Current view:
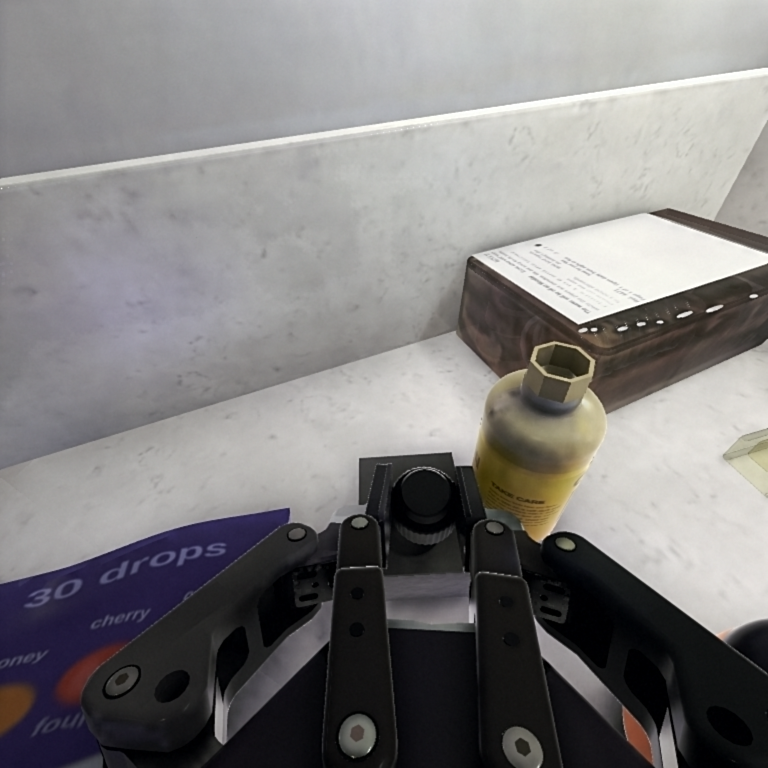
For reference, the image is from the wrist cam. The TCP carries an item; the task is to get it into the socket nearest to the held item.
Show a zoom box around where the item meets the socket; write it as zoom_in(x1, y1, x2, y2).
zoom_in(360, 420, 530, 590)
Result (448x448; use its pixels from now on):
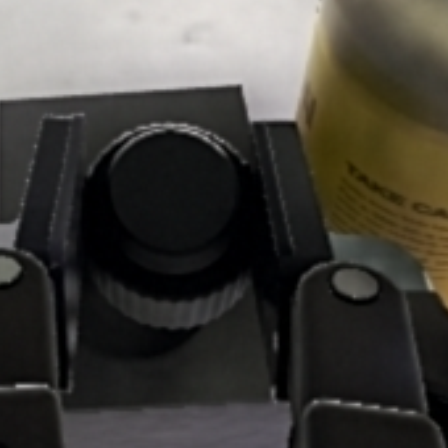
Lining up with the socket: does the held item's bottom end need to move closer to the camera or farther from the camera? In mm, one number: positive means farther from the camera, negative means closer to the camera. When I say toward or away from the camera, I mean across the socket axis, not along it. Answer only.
3
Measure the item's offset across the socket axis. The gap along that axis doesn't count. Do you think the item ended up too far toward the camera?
Yes
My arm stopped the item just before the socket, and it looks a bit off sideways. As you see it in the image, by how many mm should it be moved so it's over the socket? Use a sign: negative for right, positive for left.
+6 mm
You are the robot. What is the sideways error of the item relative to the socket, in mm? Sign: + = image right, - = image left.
+6 mm
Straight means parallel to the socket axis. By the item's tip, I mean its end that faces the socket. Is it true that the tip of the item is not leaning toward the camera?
Yes
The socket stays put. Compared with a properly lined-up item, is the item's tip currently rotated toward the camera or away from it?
The tip is rotated 8.4° away from the camera.
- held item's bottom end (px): (169, 238)
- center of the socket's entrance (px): (129, 271)
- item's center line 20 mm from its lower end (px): (171, 189)
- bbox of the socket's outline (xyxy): [43, 194, 217, 359]
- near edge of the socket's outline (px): (126, 360)
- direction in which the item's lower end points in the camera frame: [0.07, 0.61, 0.79]
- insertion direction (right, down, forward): [0.05, 0.72, 0.69]
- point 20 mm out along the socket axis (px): (129, 212)
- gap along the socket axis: 18 mm
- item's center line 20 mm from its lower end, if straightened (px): (172, 170)
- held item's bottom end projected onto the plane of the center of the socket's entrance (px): (167, 289)
